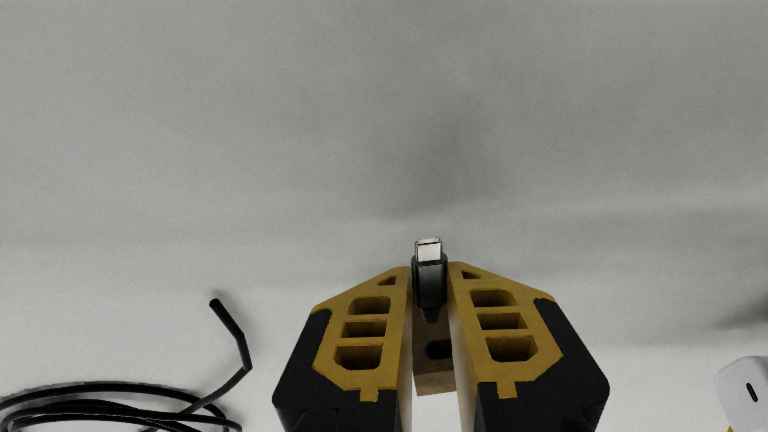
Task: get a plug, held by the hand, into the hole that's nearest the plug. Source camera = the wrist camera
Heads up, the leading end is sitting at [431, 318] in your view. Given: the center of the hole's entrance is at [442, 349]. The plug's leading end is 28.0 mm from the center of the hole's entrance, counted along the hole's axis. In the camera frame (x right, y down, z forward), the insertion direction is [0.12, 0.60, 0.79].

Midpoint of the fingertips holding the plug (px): [429, 278]
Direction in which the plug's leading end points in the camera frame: [0.08, 0.80, 0.60]
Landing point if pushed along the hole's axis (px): [434, 351]
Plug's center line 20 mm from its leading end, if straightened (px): [428, 289]
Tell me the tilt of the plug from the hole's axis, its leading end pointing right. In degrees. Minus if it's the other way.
-2
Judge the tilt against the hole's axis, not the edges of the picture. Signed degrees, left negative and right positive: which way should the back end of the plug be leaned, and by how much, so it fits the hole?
-2°
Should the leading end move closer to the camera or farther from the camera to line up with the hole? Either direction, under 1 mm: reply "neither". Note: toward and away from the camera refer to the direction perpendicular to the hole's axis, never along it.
neither
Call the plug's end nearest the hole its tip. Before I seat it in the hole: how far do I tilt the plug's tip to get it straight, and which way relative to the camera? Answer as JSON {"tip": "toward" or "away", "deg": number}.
{"tip": "away", "deg": 16}
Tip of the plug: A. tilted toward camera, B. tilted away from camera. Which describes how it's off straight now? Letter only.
A
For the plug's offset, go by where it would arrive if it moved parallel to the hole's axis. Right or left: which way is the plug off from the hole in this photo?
It's off to the left.
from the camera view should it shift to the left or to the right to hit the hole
to the right
